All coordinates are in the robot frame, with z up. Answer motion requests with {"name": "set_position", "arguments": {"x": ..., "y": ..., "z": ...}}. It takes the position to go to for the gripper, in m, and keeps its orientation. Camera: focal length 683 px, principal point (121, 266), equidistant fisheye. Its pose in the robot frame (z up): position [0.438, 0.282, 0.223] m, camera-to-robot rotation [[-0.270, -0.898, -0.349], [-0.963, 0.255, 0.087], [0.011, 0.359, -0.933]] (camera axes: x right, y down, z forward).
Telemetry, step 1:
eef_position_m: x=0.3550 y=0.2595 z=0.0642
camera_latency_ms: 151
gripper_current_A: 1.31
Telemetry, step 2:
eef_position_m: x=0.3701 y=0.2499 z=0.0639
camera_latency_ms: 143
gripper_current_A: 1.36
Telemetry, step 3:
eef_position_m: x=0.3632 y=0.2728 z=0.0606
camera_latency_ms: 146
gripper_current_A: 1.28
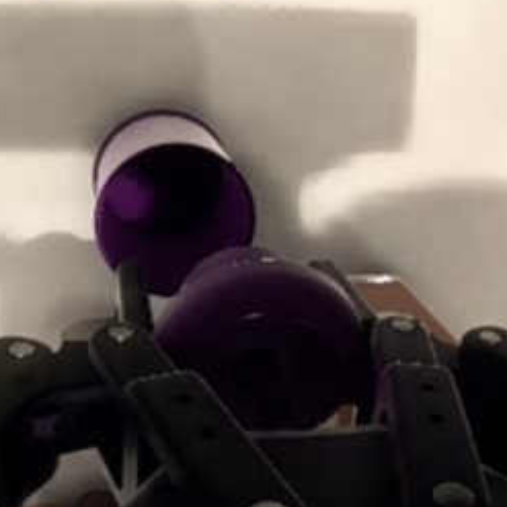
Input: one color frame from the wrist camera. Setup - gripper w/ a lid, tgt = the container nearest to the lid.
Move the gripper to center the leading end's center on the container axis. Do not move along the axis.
{"name": "set_position", "arguments": {"x": 0.3766, "y": 0.2828, "z": 0.0606}}
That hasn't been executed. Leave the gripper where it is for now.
{"name": "set_position", "arguments": {"x": 0.3632, "y": 0.2728, "z": 0.0606}}
